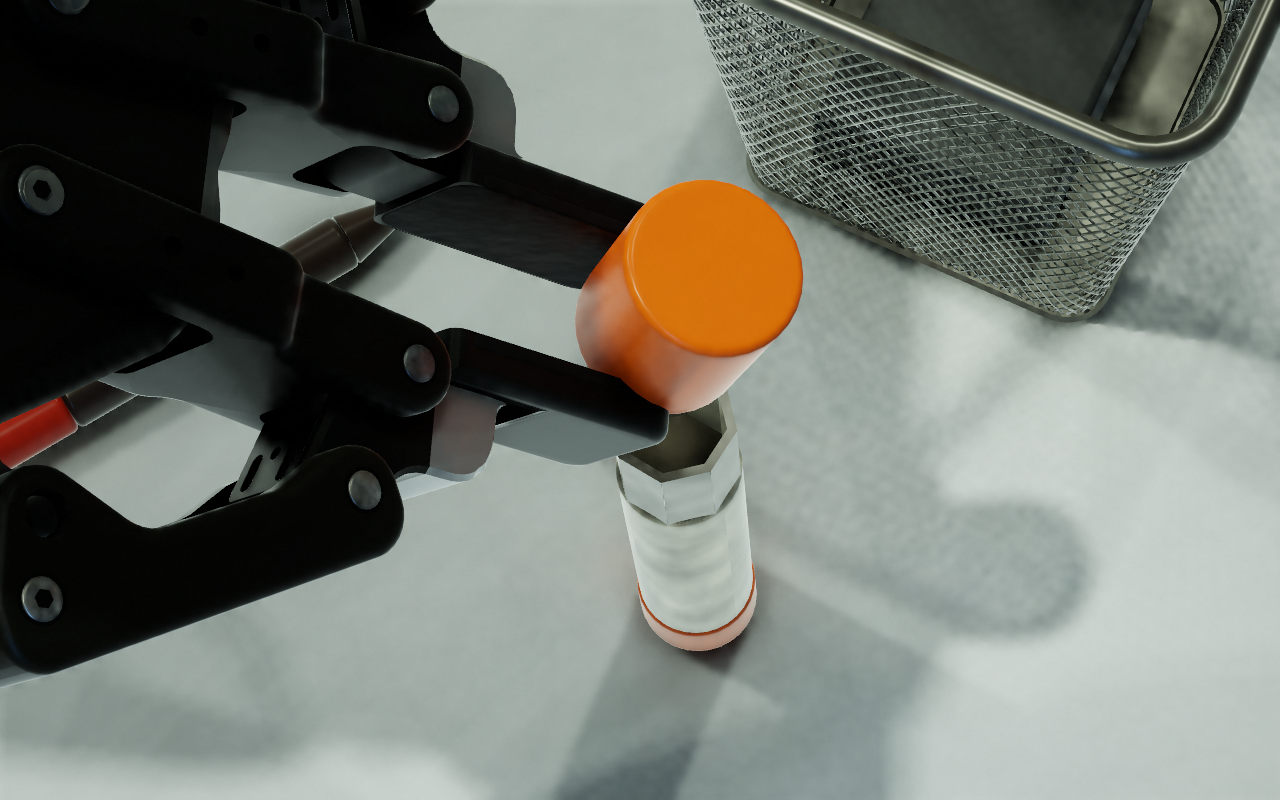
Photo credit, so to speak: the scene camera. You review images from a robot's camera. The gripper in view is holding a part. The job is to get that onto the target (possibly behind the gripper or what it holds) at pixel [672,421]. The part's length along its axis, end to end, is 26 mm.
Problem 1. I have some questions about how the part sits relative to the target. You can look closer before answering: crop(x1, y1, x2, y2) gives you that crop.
crop(430, 160, 840, 570)
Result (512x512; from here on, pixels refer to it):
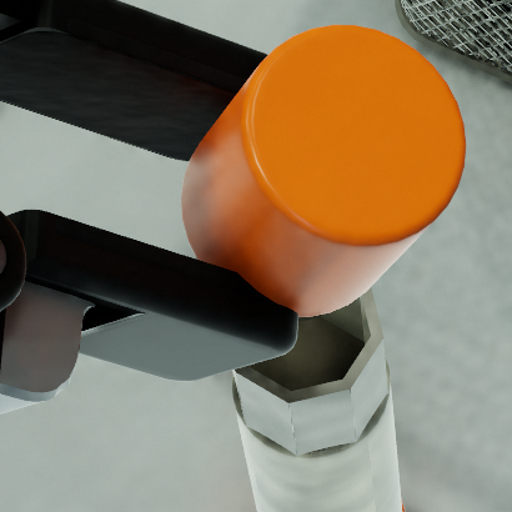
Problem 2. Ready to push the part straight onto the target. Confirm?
Not yet. Tilt the part's tail end 18 degrees left and 3 degrees farther from the camera, pivoting on its leading end. Then slide it straight on.
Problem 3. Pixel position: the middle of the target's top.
x=302, y=326
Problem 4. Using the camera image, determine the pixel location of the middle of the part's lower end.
x=286, y=213
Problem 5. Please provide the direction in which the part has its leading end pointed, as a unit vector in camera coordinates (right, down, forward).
[-0.27, 0.30, 0.91]
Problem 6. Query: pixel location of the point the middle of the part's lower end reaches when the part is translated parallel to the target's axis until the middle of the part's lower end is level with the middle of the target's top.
x=300, y=327
